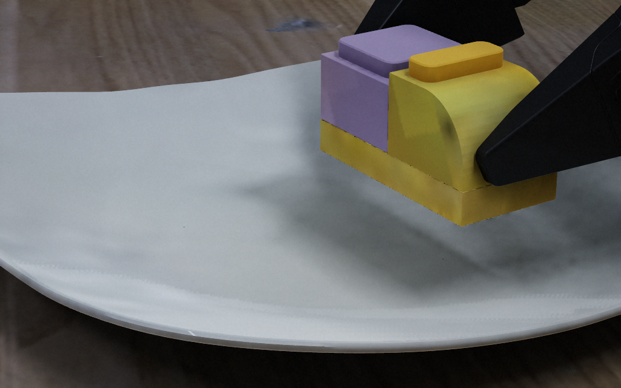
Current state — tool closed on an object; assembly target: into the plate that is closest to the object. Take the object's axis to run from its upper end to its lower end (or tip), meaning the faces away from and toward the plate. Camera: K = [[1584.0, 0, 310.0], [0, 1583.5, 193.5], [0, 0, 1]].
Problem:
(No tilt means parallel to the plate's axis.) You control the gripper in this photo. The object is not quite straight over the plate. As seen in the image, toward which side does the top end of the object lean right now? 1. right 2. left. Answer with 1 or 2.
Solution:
2

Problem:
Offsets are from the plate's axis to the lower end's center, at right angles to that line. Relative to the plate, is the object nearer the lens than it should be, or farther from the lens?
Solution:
Nearer

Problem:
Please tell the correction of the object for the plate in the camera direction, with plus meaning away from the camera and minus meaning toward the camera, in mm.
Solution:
+22.2 mm

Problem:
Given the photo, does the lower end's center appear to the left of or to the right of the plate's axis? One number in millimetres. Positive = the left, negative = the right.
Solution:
-28.3

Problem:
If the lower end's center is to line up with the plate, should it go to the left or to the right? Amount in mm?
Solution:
left, 28.3 mm

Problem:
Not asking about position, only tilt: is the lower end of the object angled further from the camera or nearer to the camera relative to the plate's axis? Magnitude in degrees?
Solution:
further, 3°

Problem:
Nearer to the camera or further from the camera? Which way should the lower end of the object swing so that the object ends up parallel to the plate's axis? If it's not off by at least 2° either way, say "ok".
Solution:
nearer
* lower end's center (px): (433, 174)
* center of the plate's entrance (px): (332, 186)
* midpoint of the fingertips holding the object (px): (409, 138)
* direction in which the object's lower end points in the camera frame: [0.00, 0.92, 0.39]
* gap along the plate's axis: 13.7 mm
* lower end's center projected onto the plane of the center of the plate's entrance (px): (429, 220)
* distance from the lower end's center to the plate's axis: 35.9 mm
